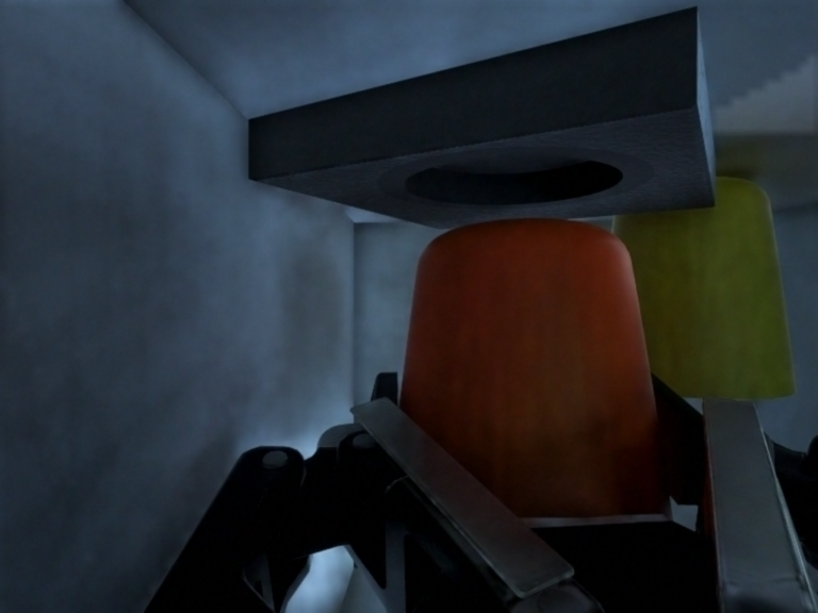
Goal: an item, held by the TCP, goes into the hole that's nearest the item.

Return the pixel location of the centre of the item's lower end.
(519, 235)
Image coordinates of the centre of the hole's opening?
(509, 185)
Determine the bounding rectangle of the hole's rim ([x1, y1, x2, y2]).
[403, 155, 622, 205]
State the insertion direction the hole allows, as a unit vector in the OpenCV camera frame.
[0.00, -1.00, 0.00]
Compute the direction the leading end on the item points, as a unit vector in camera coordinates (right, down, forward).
[0.01, -1.00, 0.09]
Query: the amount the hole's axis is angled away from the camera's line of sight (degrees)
77.6 deg
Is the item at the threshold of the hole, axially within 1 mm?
No
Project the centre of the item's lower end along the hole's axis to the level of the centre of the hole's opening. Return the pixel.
(519, 187)
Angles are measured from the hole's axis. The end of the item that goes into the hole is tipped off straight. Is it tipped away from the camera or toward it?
away
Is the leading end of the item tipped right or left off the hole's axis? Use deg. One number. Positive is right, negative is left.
-0.8
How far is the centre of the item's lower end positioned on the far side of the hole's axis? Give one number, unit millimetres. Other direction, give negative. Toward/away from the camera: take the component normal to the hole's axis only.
4
